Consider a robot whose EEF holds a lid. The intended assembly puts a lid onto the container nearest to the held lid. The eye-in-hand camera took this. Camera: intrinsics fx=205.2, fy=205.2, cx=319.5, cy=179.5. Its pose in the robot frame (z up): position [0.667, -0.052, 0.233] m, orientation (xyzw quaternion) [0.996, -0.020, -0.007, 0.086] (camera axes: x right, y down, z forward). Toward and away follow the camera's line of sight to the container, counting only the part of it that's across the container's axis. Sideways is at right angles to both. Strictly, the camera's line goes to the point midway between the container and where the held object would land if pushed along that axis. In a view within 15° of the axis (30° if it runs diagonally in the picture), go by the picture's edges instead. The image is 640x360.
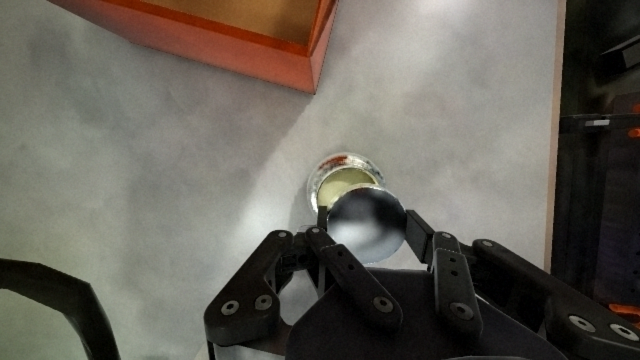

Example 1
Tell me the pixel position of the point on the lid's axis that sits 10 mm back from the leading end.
(365, 225)
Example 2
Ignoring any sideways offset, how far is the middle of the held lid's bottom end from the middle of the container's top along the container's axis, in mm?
Unclear at this size: probably 4 to 23 mm. A closer look would help.
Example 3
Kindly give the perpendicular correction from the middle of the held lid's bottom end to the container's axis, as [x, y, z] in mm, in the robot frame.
[-9.3, 13.7, 0.0]
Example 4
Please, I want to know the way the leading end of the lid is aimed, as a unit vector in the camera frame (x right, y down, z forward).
[0.03, -0.18, 0.98]
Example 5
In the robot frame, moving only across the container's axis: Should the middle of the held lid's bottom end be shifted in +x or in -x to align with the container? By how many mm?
-x, 9.3 mm
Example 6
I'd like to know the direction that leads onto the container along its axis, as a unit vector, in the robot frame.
[0.00, 0.00, -1.00]
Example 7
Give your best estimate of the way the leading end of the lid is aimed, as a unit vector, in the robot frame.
[0.02, 0.01, -1.00]
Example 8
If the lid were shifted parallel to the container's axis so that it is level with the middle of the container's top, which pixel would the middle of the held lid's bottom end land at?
(360, 215)
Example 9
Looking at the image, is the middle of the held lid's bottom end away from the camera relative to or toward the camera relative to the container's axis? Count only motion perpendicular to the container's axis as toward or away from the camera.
away
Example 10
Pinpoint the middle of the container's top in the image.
(350, 201)
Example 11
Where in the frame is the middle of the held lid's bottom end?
(363, 220)
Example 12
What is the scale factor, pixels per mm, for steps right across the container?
1.2
